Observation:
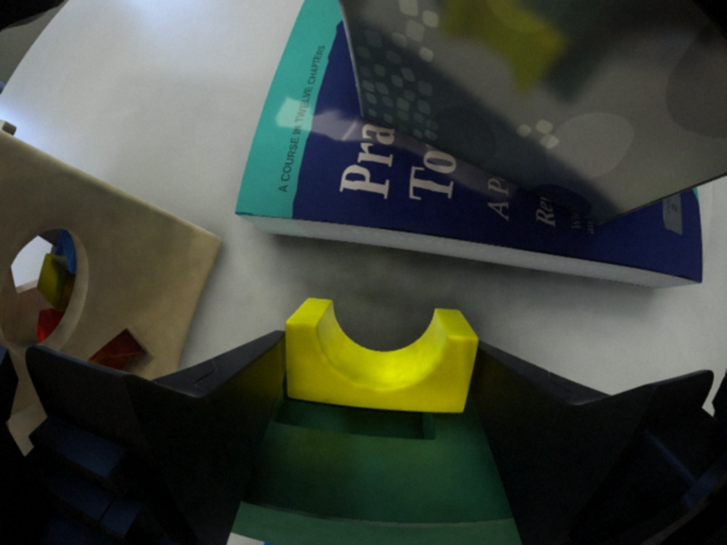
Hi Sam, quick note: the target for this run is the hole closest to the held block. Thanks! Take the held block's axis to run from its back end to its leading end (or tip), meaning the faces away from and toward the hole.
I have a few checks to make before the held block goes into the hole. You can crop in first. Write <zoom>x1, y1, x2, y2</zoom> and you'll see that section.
<zoom>170, 115, 600, 545</zoom>
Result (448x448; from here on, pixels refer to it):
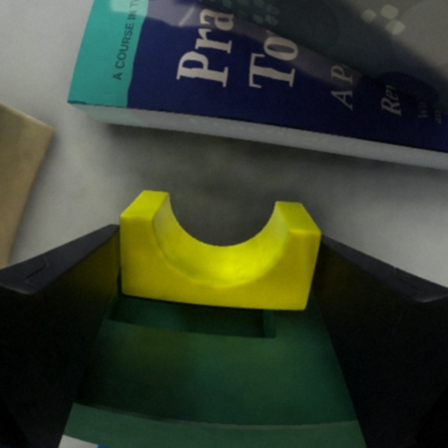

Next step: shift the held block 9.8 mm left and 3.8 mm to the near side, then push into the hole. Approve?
Not yet. Swing the held block's back end 7 degrees to the near side, pivoting on its leading end. Then make that move, and guide it straight in.

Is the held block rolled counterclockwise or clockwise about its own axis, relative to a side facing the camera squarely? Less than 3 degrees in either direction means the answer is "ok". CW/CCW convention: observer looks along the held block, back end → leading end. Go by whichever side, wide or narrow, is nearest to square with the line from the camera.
ok
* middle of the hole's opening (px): [186, 300]
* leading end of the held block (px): [215, 283]
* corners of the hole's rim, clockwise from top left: [116, 264], [269, 280], [276, 338], [88, 315]
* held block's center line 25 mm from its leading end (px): [221, 218]
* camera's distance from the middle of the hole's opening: 12.1 cm
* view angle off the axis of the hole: 49 degrees
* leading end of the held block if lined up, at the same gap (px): [186, 288]
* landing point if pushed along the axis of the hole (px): [213, 295]
